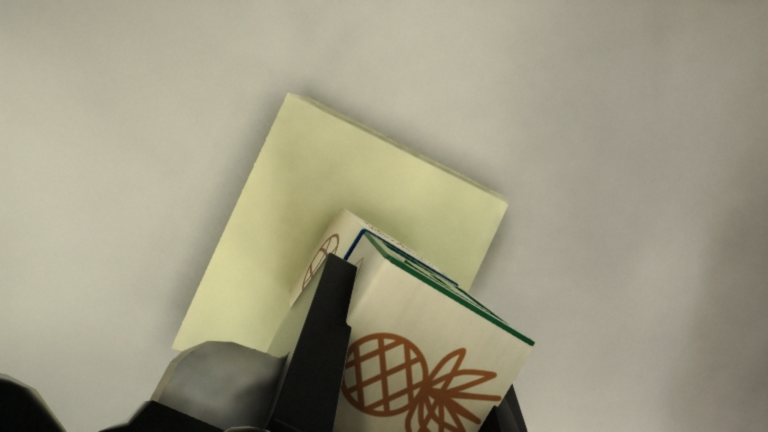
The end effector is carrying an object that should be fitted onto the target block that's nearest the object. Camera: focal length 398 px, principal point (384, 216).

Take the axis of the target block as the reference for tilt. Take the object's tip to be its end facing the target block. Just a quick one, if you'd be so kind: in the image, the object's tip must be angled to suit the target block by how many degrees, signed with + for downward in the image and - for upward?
-6°

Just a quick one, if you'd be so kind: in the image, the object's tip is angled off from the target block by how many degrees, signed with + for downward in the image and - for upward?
+6°

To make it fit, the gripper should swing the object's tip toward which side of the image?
Left

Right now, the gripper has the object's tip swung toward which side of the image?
Right

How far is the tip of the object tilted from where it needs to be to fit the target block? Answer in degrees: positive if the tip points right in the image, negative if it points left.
+6°
